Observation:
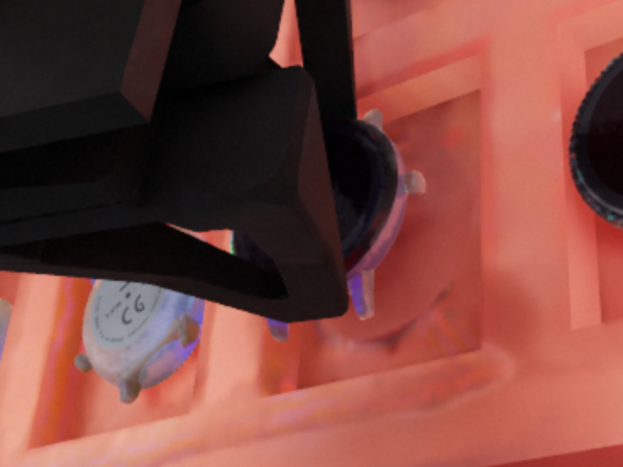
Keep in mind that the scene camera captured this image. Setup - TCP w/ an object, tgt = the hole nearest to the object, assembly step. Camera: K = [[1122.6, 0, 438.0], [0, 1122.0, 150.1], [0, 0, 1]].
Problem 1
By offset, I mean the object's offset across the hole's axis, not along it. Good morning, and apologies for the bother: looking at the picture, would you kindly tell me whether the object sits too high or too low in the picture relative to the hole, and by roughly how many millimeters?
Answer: Too low, by 4.4 mm
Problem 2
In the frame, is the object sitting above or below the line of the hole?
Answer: Below
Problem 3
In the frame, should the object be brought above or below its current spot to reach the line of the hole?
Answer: Above
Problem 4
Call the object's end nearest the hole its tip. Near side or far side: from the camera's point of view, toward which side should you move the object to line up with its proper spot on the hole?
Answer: Near side
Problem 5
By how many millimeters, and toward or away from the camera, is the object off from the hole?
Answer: 5.4 mm away from the camera.
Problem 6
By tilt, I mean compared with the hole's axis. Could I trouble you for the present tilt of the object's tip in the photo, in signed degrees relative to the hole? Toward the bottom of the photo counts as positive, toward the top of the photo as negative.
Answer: +5°
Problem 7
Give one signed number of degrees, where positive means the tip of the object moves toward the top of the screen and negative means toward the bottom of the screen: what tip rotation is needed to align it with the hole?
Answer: 5
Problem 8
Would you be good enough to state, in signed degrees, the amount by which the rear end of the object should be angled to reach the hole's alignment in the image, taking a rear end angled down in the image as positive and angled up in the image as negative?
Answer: +5°
